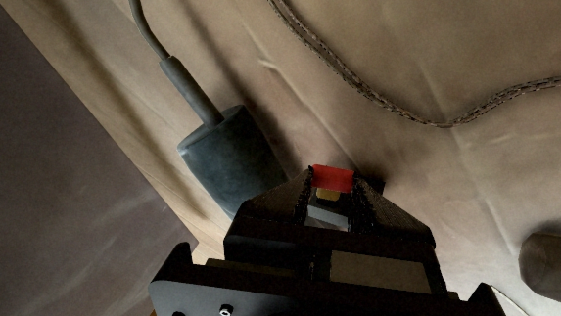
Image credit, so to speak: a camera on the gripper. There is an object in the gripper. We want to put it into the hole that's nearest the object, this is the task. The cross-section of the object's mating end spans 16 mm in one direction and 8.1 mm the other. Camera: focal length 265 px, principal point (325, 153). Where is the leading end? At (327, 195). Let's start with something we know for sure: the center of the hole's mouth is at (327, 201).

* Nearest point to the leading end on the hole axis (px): (327, 193)
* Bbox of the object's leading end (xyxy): [316, 190, 338, 201]
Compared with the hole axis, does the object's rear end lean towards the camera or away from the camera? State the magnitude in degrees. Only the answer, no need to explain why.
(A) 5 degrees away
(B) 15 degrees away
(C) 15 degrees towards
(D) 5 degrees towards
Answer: D
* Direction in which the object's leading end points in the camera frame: [-0.11, 0.59, 0.80]
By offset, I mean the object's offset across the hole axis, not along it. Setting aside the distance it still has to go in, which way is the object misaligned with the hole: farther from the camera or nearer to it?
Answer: Nearer
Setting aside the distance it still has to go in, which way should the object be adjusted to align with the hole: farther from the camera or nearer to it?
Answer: Farther
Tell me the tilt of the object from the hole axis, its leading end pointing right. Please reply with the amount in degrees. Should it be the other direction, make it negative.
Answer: -6
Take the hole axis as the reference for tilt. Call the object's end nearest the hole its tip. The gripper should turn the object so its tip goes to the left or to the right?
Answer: So the tip goes to the right.
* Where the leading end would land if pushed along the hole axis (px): (327, 203)
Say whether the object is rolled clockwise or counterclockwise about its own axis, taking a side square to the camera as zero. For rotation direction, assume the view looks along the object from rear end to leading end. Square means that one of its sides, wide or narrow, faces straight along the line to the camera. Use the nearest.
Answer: Counterclockwise
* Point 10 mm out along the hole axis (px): (327, 194)
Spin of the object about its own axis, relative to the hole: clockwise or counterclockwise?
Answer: Counterclockwise
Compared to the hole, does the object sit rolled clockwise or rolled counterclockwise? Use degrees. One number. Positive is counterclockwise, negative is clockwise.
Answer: 12
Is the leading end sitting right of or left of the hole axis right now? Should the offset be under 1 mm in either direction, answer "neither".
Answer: neither
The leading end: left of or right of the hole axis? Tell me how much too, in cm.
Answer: Left, 0.03 cm
